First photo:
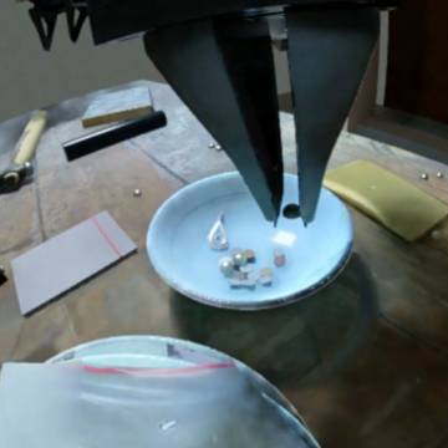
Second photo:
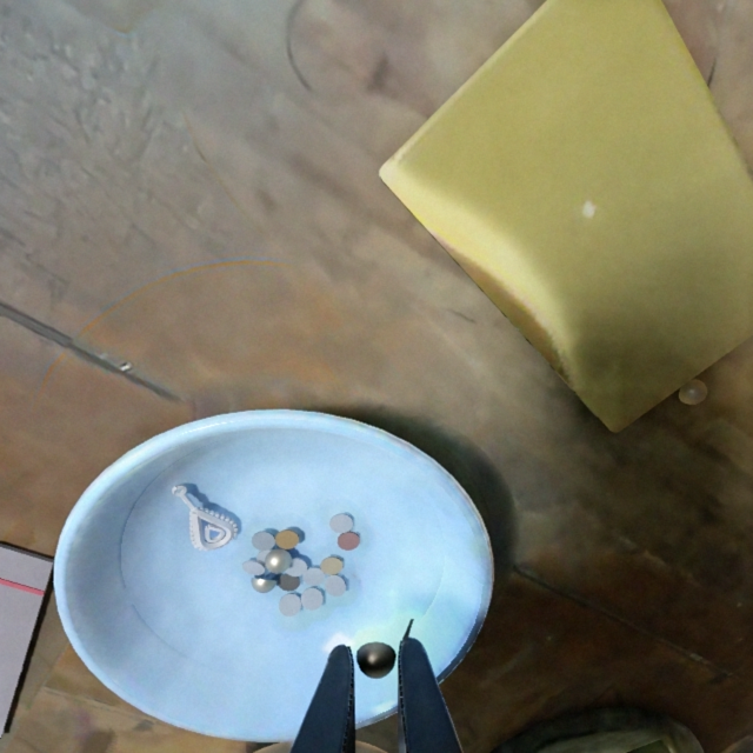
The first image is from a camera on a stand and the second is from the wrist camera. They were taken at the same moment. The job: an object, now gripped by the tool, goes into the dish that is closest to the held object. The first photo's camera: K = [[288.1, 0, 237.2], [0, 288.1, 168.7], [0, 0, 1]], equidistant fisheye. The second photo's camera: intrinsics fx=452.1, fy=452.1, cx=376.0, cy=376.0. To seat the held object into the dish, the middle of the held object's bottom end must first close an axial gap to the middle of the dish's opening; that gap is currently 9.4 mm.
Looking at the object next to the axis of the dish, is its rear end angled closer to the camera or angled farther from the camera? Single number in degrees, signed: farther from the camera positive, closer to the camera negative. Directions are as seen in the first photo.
-0.6
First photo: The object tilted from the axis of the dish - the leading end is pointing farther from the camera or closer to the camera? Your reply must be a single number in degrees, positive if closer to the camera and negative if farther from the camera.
-0.6
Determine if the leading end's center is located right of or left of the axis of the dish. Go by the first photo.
Right
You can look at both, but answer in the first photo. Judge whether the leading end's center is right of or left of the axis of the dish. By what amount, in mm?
Right, 17.6 mm
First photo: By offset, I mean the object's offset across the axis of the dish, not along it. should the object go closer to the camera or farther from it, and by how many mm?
farther from the camera, 7.7 mm
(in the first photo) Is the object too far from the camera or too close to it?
Too close to the camera, by 7.7 mm.
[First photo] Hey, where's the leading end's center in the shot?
[292, 213]
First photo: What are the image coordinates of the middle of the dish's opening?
[249, 219]
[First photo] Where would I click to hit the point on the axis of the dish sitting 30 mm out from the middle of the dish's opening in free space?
[246, 157]
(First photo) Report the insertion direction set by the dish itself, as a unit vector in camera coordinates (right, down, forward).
[0.06, 0.88, 0.47]
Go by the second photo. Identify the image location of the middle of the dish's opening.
[284, 607]
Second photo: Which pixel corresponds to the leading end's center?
[376, 655]
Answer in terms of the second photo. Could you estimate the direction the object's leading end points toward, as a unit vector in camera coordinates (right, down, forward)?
[0.01, -0.40, 0.92]
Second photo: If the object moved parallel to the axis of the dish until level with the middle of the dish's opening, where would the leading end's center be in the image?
[372, 614]
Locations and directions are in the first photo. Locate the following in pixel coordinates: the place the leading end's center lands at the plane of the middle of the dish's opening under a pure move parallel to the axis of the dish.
[291, 231]
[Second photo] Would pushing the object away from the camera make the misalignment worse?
Yes
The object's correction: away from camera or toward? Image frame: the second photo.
Toward the camera.
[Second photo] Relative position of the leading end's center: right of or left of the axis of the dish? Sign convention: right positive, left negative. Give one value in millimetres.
19.0
